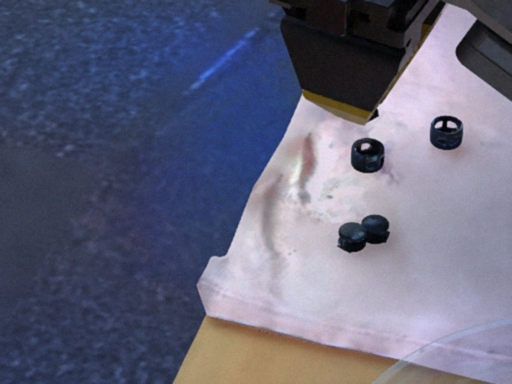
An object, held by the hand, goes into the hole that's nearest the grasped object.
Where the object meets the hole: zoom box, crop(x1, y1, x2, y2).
crop(320, 90, 420, 190)
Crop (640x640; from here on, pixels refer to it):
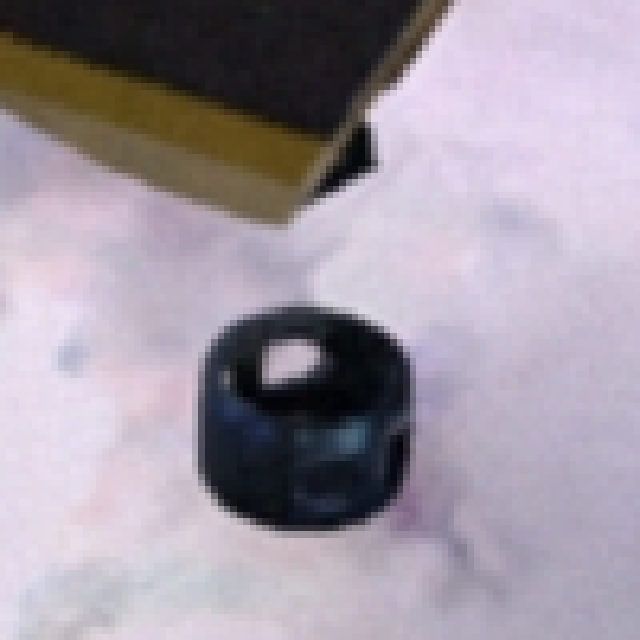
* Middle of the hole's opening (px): [308, 366]
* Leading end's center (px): [290, 159]
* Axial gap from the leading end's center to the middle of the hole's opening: 14.0 mm
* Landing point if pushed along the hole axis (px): [281, 306]
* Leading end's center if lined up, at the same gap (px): [317, 220]
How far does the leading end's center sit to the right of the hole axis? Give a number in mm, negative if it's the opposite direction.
-2.3
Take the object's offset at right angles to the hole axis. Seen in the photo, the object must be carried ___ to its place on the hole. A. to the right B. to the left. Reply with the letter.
A
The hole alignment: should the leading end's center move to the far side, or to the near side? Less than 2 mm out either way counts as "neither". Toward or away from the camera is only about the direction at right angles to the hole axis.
Near side
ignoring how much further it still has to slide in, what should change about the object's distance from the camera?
make it closer
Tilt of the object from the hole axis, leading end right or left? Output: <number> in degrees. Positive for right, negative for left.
12
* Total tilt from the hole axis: 12°
